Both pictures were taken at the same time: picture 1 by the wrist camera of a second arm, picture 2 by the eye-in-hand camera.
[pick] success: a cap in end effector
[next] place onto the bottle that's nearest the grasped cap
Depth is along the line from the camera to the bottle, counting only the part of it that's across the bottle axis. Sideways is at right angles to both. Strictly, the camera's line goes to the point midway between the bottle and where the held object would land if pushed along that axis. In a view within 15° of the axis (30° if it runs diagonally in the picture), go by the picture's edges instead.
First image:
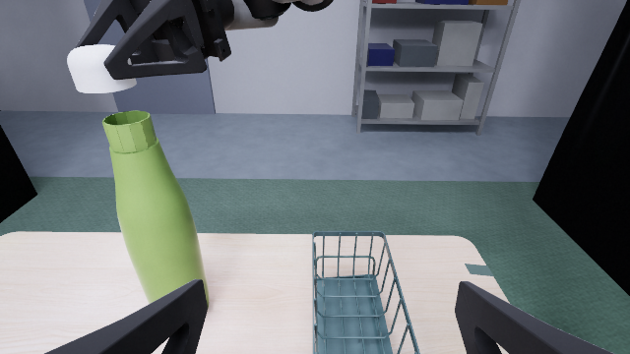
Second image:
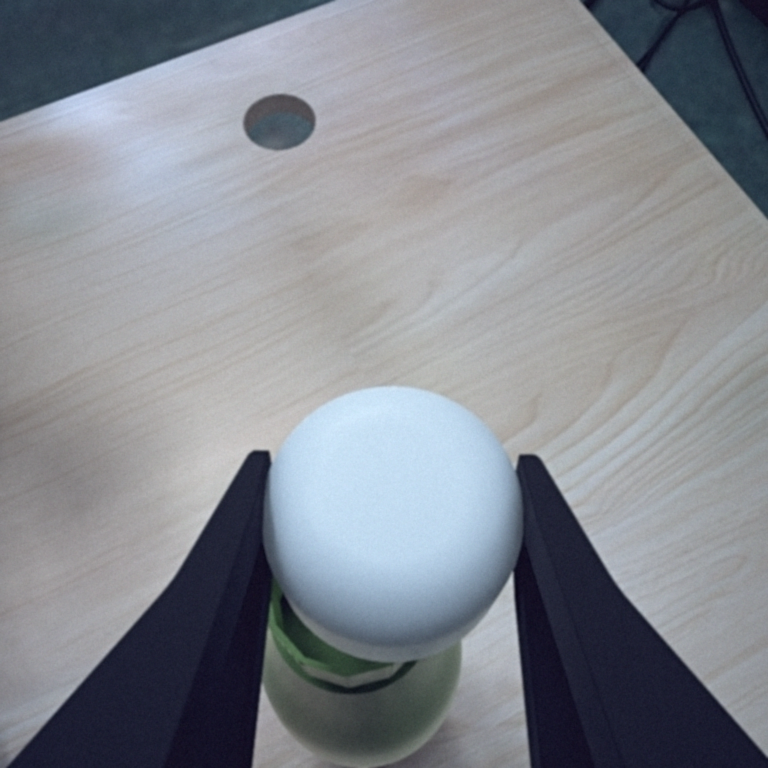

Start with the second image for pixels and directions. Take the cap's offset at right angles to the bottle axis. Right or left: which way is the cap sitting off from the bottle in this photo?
right
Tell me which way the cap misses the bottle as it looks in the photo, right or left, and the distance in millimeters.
Right, 8 millimeters
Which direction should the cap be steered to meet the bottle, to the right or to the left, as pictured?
It should be steered to the left.
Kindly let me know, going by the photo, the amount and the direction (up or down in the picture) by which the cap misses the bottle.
Up, 3 mm
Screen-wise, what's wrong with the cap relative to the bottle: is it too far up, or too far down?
It's too far up on the screen.
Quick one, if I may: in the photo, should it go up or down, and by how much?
Down, 3 mm
